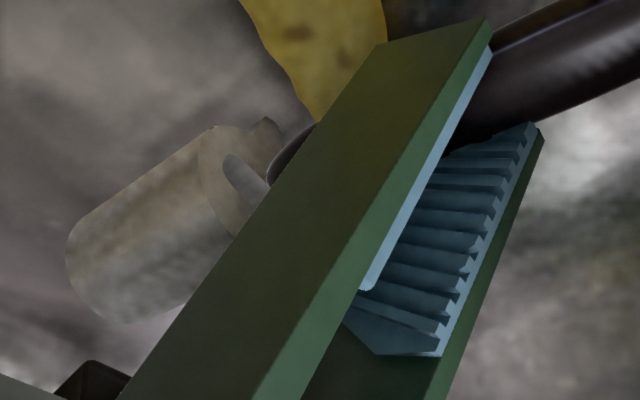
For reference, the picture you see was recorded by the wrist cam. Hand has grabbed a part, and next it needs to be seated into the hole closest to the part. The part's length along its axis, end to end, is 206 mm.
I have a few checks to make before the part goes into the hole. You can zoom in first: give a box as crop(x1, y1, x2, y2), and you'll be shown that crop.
crop(150, 0, 540, 390)
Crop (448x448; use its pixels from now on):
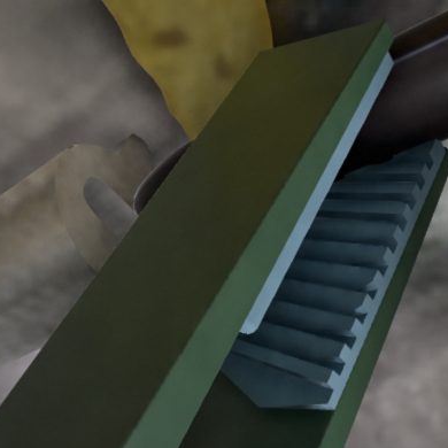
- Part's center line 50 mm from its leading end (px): (365, 113)
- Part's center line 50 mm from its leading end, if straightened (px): (359, 91)

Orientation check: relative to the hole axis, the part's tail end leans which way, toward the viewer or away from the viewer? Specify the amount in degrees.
Toward, 5 degrees

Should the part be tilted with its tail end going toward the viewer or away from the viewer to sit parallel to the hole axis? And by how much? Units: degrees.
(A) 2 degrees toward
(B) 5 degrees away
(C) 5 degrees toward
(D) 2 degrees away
B
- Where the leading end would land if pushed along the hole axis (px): (134, 219)
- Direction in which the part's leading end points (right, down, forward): [-0.79, 0.32, 0.52]

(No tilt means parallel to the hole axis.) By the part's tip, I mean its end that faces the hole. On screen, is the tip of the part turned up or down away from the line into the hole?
up

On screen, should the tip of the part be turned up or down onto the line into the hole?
down
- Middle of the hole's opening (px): (120, 217)
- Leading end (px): (142, 214)

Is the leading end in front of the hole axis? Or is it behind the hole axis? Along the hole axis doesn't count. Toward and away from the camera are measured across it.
Behind
